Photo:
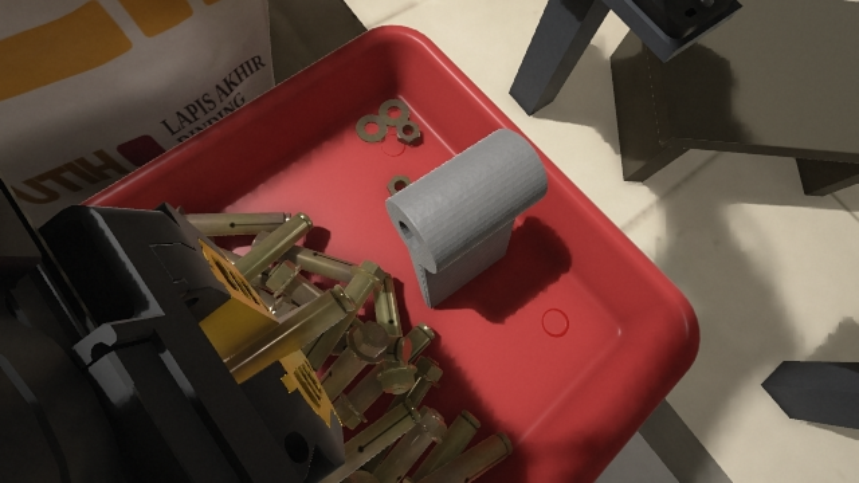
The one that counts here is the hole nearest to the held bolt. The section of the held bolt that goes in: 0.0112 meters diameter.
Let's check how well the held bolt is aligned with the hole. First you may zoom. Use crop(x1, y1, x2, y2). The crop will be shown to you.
crop(190, 170, 460, 440)
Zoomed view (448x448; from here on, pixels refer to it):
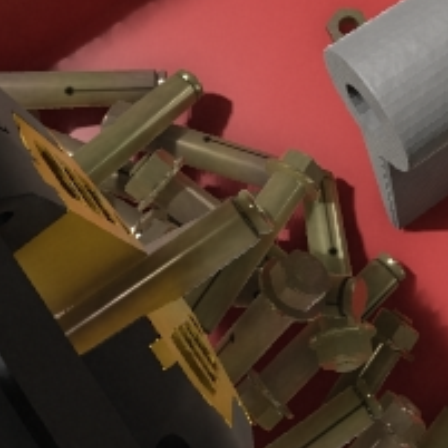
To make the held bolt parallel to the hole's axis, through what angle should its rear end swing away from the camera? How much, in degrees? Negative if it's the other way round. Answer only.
-1.4
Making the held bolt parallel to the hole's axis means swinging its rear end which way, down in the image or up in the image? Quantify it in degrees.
Up, 1.3°
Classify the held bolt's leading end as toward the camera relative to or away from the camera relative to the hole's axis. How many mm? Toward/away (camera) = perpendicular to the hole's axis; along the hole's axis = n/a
Hard to tell from this view: probably between 1 mm away and 12 mm away. I'd look again from closer, or from another side.
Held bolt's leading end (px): (259, 208)
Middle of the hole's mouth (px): (365, 111)
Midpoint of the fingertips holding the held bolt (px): (138, 299)
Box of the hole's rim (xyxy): [345, 83, 385, 139]
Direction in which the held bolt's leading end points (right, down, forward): [0.80, -0.57, 0.21]
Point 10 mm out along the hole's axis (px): (328, 136)
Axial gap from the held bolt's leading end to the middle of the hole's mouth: 31 mm
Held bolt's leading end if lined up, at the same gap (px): (247, 190)
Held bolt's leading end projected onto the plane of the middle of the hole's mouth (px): (375, 130)
